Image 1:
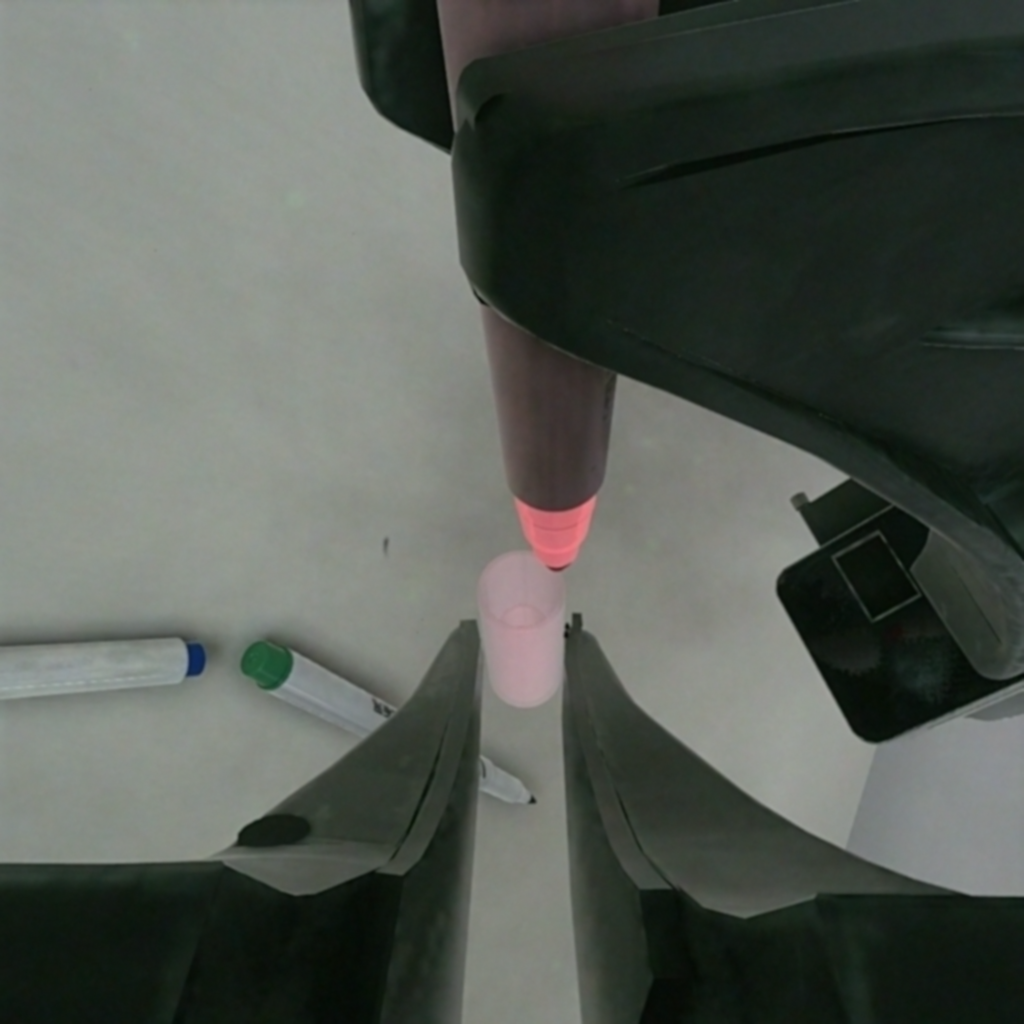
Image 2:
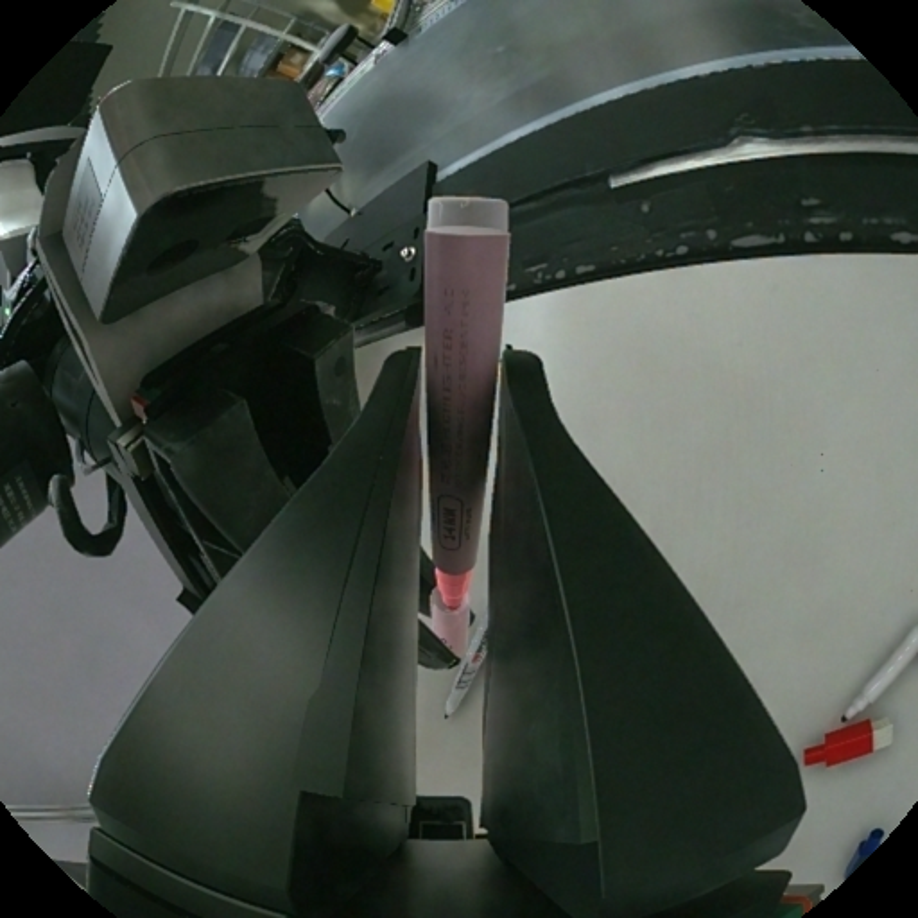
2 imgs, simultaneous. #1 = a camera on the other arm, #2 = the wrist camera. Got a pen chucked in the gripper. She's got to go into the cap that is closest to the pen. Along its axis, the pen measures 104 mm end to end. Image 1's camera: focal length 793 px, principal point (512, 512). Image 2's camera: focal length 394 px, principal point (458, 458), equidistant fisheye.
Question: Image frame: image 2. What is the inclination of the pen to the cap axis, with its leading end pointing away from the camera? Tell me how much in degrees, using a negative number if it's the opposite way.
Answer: -1
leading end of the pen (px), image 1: (558, 565)
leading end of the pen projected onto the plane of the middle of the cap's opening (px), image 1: (557, 575)
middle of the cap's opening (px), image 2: (450, 597)
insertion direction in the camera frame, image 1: [0.03, 0.47, 0.88]
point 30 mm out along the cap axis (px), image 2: (451, 541)
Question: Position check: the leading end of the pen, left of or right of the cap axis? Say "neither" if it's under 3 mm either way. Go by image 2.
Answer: neither
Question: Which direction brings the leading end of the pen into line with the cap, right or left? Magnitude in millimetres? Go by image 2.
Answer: 0.5 mm left
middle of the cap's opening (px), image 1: (521, 589)
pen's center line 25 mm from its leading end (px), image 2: (453, 561)
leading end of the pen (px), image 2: (452, 608)
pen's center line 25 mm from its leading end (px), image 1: (557, 474)
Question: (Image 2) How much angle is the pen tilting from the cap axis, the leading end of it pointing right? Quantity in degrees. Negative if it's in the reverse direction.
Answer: 0
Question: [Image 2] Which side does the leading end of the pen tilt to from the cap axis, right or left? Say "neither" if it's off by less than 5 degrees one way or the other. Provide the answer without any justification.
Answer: neither
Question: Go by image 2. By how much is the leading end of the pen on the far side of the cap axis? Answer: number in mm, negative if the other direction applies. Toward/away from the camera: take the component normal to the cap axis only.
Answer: -5.6
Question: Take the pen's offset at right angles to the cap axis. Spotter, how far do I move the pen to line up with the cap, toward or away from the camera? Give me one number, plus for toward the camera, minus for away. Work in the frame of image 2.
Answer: -5.6 mm
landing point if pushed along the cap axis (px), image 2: (452, 613)
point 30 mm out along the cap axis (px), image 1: (516, 484)
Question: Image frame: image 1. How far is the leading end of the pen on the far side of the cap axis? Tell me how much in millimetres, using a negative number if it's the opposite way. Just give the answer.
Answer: 2.3
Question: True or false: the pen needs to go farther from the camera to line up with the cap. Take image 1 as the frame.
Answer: False
